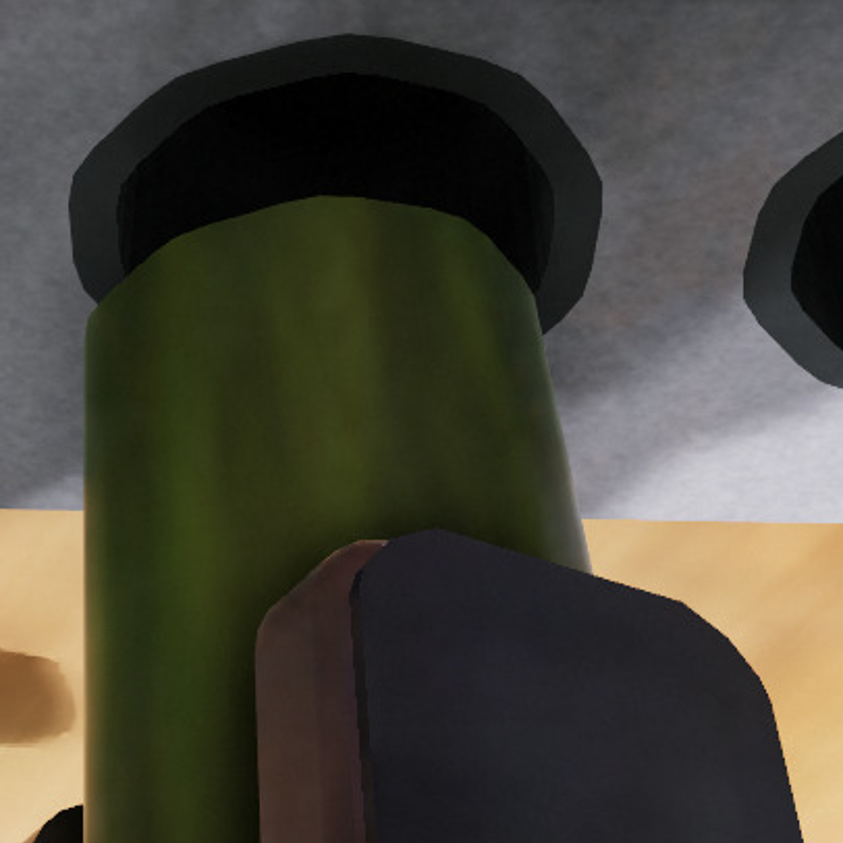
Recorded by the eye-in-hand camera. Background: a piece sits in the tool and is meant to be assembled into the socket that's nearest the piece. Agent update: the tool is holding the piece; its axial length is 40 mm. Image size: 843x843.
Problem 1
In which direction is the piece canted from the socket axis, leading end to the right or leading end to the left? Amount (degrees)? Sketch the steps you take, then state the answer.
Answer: Leading end at [314, 352]
10 mm back along its center line: [329, 492]
If it were straight, that would be at [314, 490]
The difference has a component of 14.4 px to the right
At about 17.86 px/mm, that's 14.4 / 17.86 = 0.8 mm
Its rear end leans asin(0.8 / 10) = 5° that way, so its leading end points to the left
=> Left, 5°
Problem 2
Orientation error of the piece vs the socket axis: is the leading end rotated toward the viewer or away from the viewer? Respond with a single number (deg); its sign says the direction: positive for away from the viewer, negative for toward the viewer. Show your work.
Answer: Leading end at [314, 352]
10 mm back along its center line: [329, 492]
If it were straight, that would be at [314, 490]
The difference has a component of 2.4 px away from the viewer
At about 10.59 px/mm, that's 2.4 / 10.59 = 0.2 mm
Its rear end leans asin(0.2 / 10) = 1° that way, so its leading end points toward the viewer
=> -1
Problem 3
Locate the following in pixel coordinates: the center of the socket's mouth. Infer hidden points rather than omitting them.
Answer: [339, 237]
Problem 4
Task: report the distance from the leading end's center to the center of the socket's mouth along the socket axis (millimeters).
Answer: 9.4 mm
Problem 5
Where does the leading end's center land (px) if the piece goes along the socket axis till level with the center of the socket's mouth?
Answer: [313, 237]
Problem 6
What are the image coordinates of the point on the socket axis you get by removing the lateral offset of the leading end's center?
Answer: [341, 353]
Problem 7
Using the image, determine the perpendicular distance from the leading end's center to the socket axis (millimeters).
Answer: 1.6 mm
